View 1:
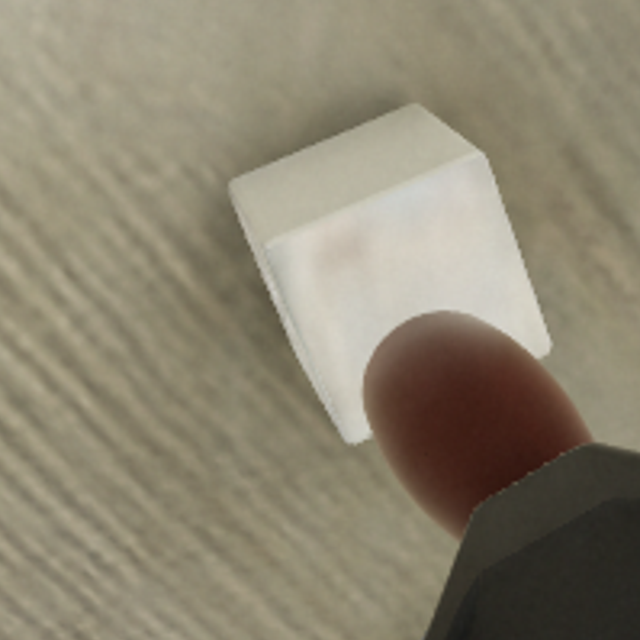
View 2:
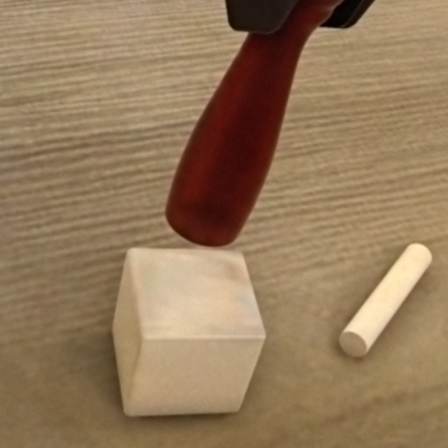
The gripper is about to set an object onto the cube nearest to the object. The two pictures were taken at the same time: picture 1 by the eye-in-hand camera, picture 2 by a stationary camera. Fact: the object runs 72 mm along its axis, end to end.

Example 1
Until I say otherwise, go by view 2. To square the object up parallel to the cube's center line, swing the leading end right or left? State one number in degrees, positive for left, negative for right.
-6
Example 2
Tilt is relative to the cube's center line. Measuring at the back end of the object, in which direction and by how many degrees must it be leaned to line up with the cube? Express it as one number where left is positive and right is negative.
+6°
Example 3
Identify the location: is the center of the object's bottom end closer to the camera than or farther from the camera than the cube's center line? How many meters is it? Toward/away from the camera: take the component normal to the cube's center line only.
farther, 0.0029 m
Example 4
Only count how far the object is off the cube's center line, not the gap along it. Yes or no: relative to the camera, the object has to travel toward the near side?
Yes
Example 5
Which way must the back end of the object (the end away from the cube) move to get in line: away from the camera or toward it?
Toward it
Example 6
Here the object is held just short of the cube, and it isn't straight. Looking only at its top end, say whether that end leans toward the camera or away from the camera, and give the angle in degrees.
Away from the camera, 3°
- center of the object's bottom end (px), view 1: [438, 385]
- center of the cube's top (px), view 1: [417, 305]
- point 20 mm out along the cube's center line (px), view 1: [470, 370]
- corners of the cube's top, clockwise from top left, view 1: [263, 250], [487, 152], [557, 354], [349, 451]
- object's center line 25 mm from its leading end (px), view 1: [502, 465]
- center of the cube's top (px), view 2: [195, 288]
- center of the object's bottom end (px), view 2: [201, 222]
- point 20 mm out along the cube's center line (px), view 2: [211, 225]
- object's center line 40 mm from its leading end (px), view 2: [260, 73]
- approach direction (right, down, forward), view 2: [-0.23, 0.71, 0.67]
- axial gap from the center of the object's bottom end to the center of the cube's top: 0.0178 m
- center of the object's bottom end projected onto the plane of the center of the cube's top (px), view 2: [188, 278]
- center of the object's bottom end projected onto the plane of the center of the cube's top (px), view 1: [394, 326]
